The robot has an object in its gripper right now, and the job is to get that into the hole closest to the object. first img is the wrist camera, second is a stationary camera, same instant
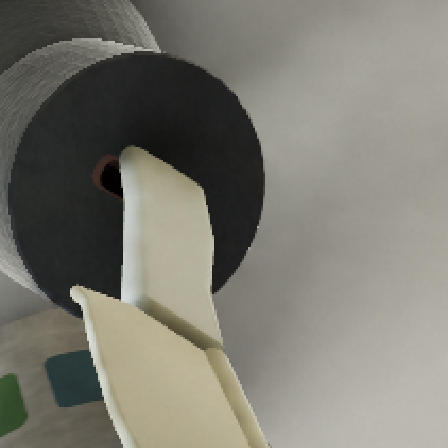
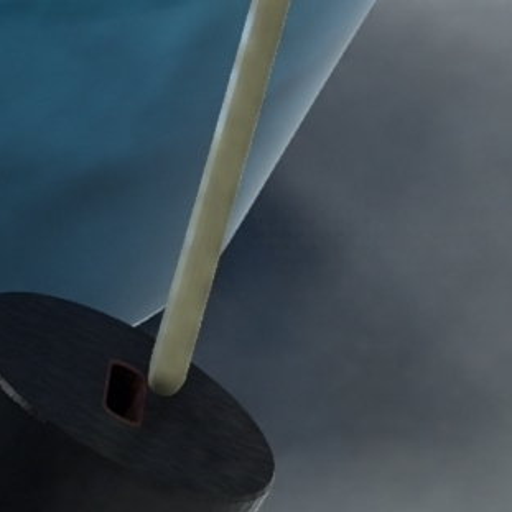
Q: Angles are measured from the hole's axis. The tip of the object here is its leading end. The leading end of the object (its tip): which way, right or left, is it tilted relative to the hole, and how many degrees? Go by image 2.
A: Right, 15°

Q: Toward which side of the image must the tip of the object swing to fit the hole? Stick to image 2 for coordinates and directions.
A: Left

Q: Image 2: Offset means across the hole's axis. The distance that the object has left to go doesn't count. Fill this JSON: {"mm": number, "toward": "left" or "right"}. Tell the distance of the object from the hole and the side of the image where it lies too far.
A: {"mm": 3.3, "toward": "right"}

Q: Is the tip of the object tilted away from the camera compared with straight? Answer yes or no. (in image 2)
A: no
